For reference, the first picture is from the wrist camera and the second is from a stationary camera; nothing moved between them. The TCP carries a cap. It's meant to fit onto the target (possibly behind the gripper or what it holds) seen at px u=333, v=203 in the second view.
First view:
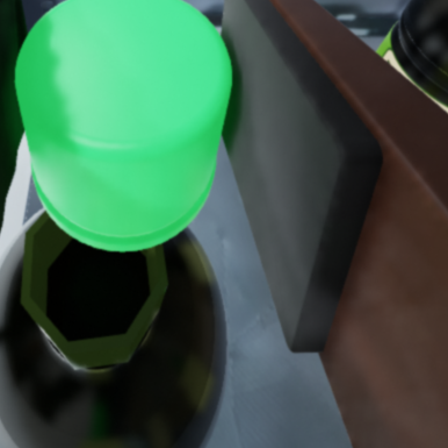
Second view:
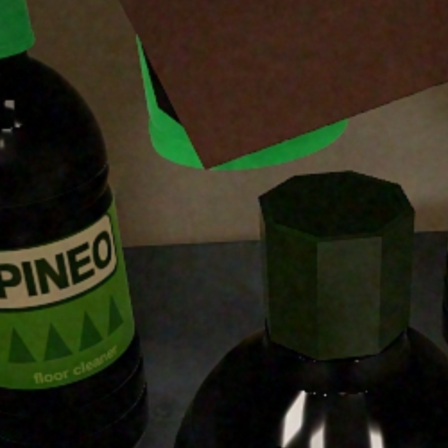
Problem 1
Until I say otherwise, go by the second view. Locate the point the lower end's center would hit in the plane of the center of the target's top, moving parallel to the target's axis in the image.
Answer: (254, 194)
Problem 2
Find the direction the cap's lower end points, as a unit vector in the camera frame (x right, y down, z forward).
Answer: [0.10, 0.84, 0.54]
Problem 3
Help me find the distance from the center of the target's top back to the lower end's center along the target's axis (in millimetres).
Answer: 11.4 mm
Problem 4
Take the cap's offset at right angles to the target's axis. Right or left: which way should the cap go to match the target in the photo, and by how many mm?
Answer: Right, 12.6 mm
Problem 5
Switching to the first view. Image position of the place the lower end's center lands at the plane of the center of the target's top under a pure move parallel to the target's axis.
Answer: (123, 178)
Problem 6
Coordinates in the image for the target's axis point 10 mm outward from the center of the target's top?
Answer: (91, 236)
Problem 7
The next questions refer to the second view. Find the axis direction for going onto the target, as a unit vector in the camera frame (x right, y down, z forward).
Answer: [0.04, 0.85, 0.53]
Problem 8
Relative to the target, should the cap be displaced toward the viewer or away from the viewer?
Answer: Toward the viewer
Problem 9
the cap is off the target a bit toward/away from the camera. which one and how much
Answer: away, 4.4 mm
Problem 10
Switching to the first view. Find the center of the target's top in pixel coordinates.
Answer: (94, 256)
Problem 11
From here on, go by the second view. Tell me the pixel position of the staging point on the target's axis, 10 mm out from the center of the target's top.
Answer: (333, 143)
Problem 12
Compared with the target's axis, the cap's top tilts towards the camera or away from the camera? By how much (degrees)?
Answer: Towards, 1°
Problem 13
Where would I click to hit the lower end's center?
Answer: (249, 127)
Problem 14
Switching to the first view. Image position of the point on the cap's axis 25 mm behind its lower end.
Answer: (123, 52)
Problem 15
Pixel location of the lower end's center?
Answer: (123, 150)
